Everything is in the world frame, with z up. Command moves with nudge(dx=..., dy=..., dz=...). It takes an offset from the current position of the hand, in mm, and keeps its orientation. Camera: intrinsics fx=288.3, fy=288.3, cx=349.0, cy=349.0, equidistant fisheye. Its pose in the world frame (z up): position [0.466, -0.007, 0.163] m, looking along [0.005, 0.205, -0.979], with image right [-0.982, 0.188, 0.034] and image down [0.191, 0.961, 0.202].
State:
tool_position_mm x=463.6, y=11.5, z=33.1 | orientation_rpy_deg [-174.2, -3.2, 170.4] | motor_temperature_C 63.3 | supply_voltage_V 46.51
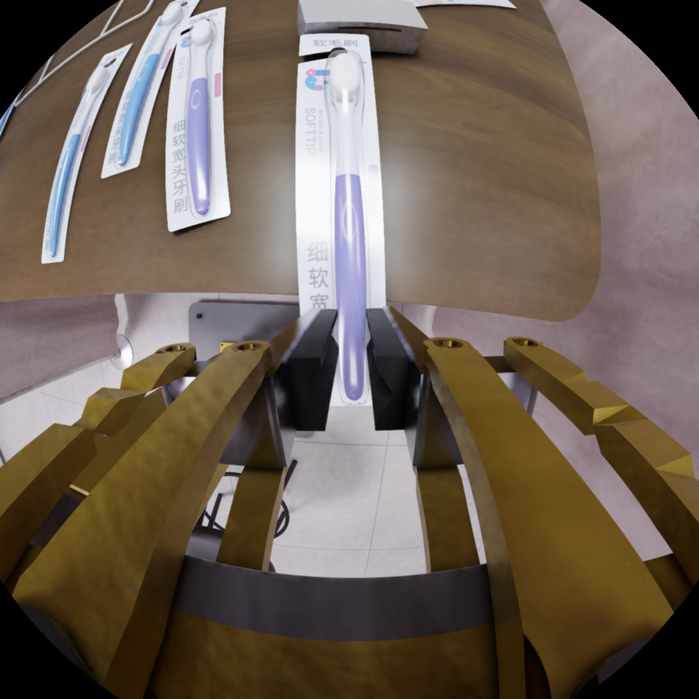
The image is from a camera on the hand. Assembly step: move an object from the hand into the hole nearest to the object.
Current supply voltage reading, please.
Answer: 46.51 V
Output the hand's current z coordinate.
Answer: 33.1
